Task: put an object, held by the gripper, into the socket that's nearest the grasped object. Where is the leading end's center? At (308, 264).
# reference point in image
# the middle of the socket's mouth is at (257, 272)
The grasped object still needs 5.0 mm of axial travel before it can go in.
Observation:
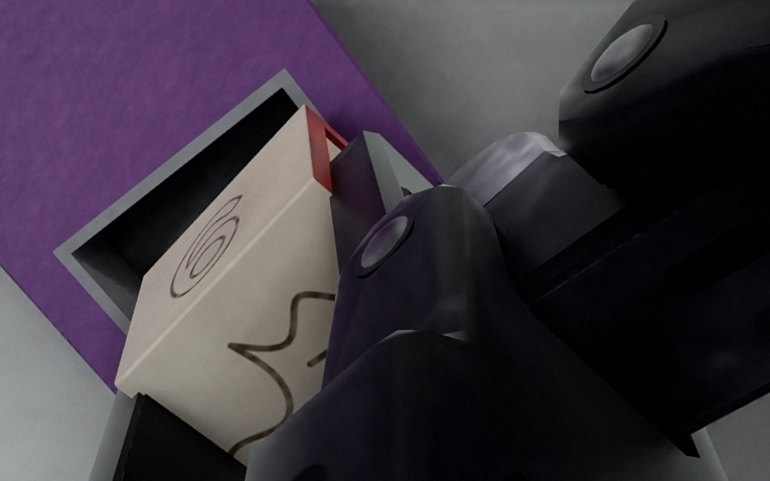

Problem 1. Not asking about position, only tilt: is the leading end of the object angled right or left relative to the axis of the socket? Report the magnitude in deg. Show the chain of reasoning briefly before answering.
Leading end at (308, 264)
20 mm back along its center line: (315, 330)
If it were straight, that would be at (312, 308)
The difference has a component of 3.5 px right
At about 9.07 px/mm, that's 3.5 / 9.07 = 0.4 mm
Its tail end leans asin(0.4 / 20) = 1° that way, so its leading end points left
Final answer: Left, 1°
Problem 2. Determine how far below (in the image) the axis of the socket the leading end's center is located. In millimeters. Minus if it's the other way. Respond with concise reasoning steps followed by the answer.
Leading end at (308, 264), socket at (257, 272)
Gap along the axis ≈ 5.0 mm
Pushed straight in, it lands at (307, 254)
Its miss has a component of 17.3 px toward the top of the picture
Scale that way ≈ 7.33 px/mm
Offset = 17.3 / 7.33 = 2.4 mm
Final answer: -2.4
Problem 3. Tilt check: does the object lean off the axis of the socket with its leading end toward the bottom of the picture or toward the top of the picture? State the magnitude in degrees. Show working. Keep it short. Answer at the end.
Leading end at (308, 264)
20 mm back along its center line: (315, 330)
If it were straight, that would be at (312, 308)
The difference has a component of 21.8 px toward the bottom of the picture
At about 8.66 px/mm, that's 21.8 / 8.66 = 2.5 mm
Its tail end leans asin(2.5 / 20) = 7° that way, so its leading end points toward the top of the picture
Final answer: Up, 7°
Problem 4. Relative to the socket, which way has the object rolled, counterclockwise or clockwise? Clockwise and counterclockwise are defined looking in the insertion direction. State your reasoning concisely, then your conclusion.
Across its leading end, its midline runs from (229, 343) to (390, 179)
Matched to the socket, that would run from (216, 330) to (404, 194)
So it's rolled about 10° counterclockwise
Final answer: Counterclockwise
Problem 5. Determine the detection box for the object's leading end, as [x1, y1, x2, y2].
[144, 101, 470, 407]
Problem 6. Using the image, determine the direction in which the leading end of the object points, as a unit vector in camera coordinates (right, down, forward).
[-0.05, -0.42, 0.91]
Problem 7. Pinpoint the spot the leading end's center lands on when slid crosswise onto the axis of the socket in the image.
(256, 282)
